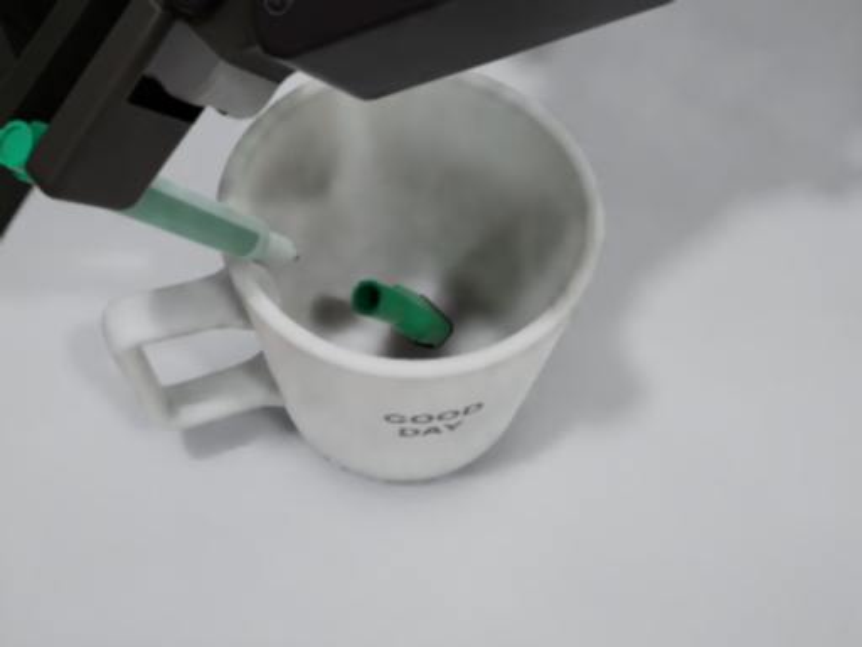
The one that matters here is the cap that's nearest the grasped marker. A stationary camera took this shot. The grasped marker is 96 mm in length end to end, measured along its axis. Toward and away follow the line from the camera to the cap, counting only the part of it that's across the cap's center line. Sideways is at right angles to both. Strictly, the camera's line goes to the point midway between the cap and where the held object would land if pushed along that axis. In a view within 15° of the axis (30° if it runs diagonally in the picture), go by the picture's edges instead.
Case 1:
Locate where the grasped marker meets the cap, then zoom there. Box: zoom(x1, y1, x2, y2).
zoom(200, 200, 380, 380)
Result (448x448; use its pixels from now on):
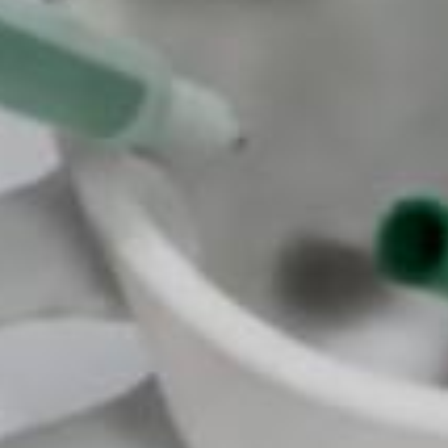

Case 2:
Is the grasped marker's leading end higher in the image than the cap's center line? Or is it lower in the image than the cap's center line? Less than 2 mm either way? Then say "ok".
higher

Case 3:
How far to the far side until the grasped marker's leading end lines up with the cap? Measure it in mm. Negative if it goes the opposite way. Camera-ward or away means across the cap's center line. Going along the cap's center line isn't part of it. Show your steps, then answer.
Leading end at (239, 142), cap at (415, 240)
Gap along the axis ≈ 34.3 mm
Pushed straight in, it lands at (384, 202)
Its miss has a component of 42.8 px to the far side
Scale that way ≈ 8.06 px/mm
Offset = 42.8 / 8.06 = 5.3 mm
So: -5.3

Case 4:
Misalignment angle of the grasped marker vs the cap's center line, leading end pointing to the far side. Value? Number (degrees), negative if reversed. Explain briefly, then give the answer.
If it were straight, the grasped marker would be seen about 30° from end-on
It's seen about 31° from end-on
Its rear end leans 31 - 30 = 1° to the far side, so its leading end points to the near side
So: -1
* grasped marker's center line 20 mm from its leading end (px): (135, 100)
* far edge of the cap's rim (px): (387, 229)
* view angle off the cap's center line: 26°
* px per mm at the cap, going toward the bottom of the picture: 9.0
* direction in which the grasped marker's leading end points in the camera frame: [0.37, 0.13, 0.92]
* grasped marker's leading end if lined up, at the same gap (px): (273, 185)
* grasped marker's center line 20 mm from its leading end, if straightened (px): (138, 100)
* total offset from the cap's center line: 6.0 mm
